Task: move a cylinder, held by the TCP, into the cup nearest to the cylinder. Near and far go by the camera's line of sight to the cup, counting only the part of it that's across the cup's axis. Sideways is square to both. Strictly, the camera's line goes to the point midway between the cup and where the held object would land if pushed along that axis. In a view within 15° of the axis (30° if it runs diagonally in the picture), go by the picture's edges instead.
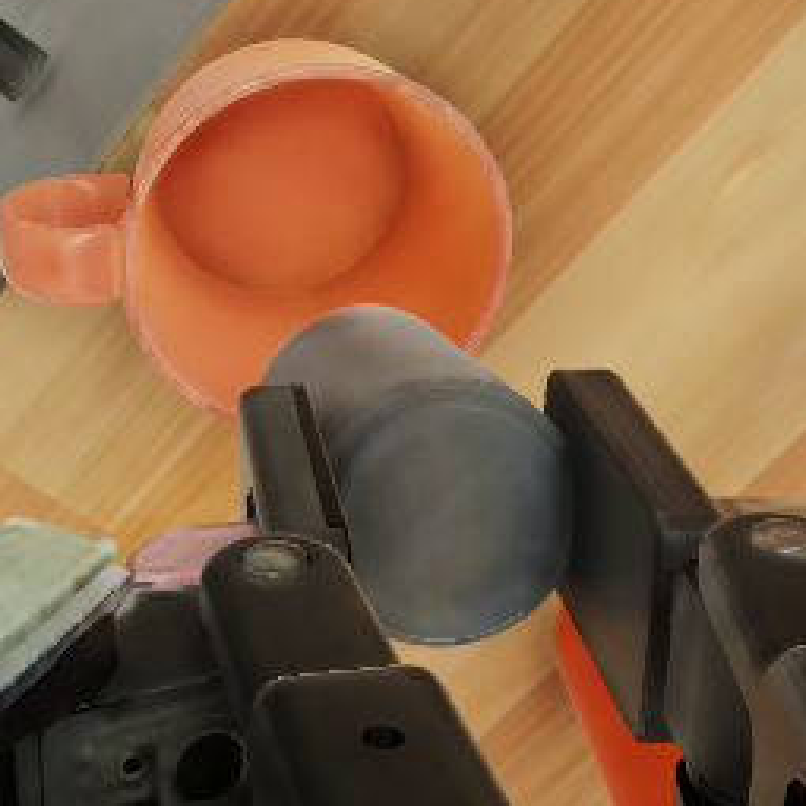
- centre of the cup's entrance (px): (316, 260)
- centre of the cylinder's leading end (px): (362, 411)
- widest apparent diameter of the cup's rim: 374 px
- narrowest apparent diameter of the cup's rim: 339 px
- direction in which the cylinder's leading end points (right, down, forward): [-0.01, -0.20, 0.98]
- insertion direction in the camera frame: [-0.05, -0.45, 0.89]
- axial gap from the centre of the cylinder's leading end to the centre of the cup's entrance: 0.0350 m
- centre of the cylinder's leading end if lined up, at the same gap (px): (359, 360)
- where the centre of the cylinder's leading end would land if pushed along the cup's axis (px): (320, 306)
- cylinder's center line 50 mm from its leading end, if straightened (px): (450, 628)
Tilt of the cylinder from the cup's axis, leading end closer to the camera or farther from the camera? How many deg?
farther, 14.6°
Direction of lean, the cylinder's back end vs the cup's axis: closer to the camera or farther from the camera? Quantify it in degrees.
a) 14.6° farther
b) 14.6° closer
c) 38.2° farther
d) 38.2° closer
b
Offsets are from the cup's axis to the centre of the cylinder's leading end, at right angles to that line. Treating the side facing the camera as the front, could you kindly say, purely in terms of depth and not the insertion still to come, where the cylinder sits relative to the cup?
Behind it
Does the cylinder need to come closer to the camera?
Yes.
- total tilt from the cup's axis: 15.2°
